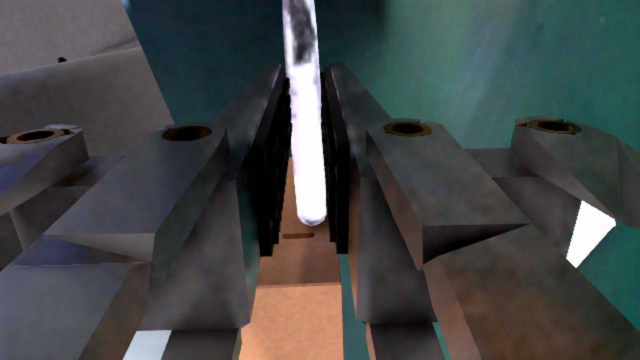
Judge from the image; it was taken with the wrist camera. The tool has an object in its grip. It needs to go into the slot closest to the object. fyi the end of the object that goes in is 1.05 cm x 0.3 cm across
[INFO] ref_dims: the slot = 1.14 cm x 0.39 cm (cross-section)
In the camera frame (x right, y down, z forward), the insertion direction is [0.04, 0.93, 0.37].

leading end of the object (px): (312,223)
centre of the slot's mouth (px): (298,235)
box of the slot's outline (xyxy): [282, 232, 314, 238]
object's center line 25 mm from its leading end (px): (308,164)
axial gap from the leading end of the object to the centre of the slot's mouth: 2 mm
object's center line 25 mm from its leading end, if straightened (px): (308,158)
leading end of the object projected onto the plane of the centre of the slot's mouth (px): (312,227)
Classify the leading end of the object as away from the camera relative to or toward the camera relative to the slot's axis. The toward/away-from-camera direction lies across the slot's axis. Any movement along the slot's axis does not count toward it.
away
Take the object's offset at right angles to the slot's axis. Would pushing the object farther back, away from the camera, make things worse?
Yes
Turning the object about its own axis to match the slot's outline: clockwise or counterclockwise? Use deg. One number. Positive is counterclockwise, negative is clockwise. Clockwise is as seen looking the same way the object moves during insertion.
-2
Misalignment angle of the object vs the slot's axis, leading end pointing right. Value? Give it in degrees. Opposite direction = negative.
1
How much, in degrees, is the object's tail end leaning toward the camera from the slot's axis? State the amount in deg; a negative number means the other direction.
11
